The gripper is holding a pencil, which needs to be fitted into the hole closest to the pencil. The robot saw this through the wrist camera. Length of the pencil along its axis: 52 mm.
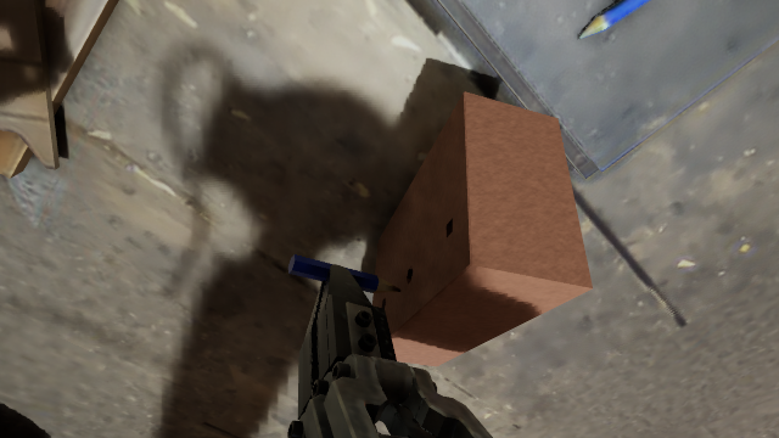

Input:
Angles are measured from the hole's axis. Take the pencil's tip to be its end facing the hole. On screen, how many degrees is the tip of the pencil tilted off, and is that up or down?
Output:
4°, down
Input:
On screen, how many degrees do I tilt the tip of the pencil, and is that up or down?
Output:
4°, up
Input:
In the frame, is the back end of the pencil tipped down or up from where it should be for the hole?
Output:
up
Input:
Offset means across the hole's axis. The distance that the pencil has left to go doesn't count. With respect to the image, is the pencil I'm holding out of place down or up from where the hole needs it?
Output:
down
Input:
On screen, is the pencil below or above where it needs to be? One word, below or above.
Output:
below
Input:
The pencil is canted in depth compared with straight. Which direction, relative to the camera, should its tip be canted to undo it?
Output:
Toward the camera
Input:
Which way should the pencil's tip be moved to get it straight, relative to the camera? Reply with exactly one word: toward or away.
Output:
toward
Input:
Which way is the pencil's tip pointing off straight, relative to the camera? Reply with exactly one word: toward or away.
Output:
away
